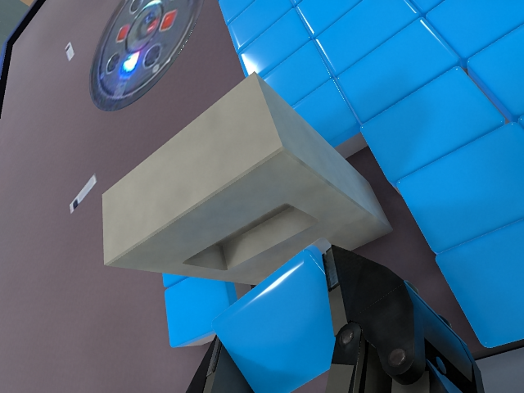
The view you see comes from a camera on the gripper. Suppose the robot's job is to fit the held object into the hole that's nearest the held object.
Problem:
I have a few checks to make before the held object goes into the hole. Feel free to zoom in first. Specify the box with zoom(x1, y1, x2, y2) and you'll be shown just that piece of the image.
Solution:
zoom(110, 133, 370, 393)
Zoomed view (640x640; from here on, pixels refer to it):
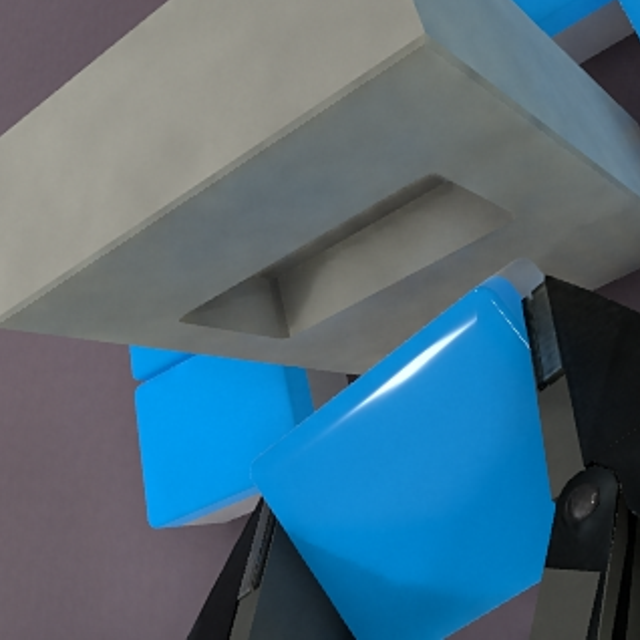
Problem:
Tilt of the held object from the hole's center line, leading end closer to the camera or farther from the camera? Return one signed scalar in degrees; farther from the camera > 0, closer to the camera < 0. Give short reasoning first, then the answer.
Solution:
If it were straight, the held object would be seen about 74° from end-on
It's seen about 89° from end-on
Its tail end leans 89 - 74 = 15° farther from the camera, so its leading end points closer to the camera
So: -15
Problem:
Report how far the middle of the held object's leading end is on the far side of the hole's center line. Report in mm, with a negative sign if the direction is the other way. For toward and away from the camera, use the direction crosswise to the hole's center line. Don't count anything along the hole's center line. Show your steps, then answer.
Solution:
Leading end at (387, 357), hole at (347, 268)
Gap along the axis ≈ 15.2 mm
Pushed straight in, it lands at (364, 272)
Its miss has a component of 8.2 px farther from the camera
Scale that way ≈ 2.26 px/mm
Offset = 8.2 / 2.26 = 3.6 mm
So: 3.6
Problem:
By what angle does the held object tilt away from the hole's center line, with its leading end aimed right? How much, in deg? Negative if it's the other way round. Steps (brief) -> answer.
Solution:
Leading end at (387, 357)
30 mm back along its center line: (504, 518)
If it were straight, that would be at (442, 556)
The difference has a component of 72.2 px right
At about 6.72 px/mm, that's 72.2 / 6.72 = 10.7 mm
Its tail end leans asin(10.7 / 30) = 21° that way, so its leading end points left
So: -21
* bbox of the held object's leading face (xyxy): [241, 251, 525, 469]
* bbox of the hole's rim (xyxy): [172, 170, 520, 339]
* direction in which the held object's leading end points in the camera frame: [-0.60, -0.78, 0.21]
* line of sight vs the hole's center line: 68°
